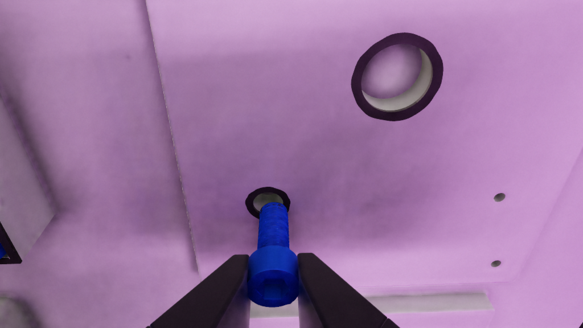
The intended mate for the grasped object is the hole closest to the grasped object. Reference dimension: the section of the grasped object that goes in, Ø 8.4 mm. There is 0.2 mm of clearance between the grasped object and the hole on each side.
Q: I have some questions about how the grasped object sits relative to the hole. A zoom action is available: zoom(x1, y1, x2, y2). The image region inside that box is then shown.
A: zoom(200, 160, 350, 310)
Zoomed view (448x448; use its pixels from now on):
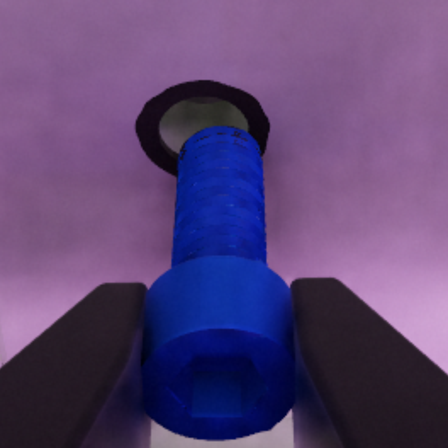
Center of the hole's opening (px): (203, 132)
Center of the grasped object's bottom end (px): (220, 159)
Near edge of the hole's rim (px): (203, 96)
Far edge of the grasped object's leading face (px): (219, 192)
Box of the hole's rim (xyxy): [158, 96, 248, 166]
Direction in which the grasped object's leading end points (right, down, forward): [-0.06, -0.52, 0.85]
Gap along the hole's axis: 1.1 mm
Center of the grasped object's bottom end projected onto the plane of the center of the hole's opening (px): (220, 152)

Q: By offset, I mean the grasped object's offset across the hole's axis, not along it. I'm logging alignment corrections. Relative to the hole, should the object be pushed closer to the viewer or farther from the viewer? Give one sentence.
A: It should be pushed closer to the viewer.

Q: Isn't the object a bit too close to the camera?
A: No

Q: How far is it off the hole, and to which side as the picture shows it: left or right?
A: 1.6 mm to the right

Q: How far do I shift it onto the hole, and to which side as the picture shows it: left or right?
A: 1.6 mm to the left

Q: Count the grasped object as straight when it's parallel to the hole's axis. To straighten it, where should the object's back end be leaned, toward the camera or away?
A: It should be leaned away from the camera.

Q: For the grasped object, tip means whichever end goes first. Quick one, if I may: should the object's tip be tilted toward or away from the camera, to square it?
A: Toward
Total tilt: 3 degrees
